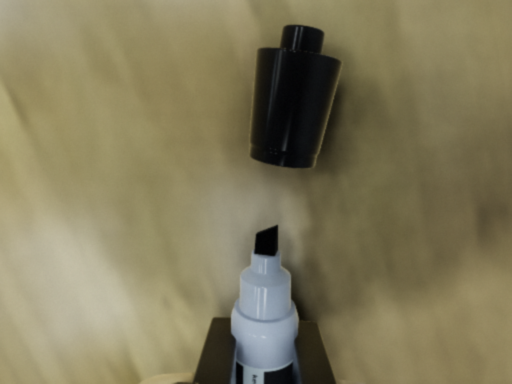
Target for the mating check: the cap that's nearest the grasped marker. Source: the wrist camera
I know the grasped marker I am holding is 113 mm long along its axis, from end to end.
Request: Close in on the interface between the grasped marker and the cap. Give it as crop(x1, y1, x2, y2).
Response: crop(160, 100, 390, 330)
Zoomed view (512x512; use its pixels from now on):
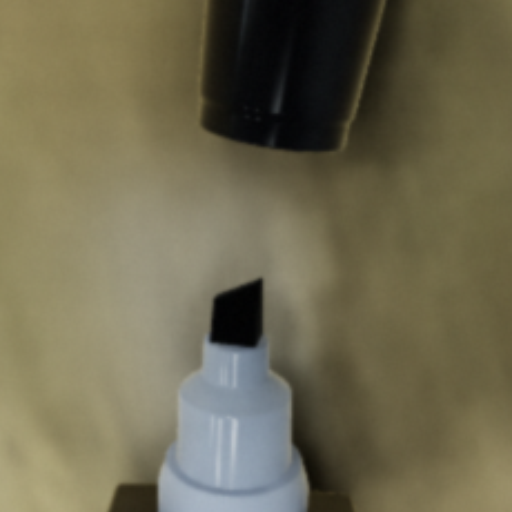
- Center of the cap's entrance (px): (270, 135)
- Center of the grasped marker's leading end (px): (246, 278)
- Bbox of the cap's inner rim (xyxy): [208, 122, 333, 151]
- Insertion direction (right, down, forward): [0.15, -0.96, -0.25]
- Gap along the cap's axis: 14.5 mm
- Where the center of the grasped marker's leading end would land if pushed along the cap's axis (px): (270, 140)
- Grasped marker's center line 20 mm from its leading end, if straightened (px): (217, 451)
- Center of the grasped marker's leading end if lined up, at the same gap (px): (247, 269)
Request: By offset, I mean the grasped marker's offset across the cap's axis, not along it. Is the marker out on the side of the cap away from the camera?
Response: No
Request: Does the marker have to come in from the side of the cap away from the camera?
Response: No
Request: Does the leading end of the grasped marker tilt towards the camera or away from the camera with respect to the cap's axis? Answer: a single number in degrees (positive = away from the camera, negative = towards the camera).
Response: -1
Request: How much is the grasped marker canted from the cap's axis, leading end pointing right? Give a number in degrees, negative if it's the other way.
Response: -8
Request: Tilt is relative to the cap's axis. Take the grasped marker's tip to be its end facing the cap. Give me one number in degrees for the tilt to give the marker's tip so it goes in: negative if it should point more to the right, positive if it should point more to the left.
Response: -8°
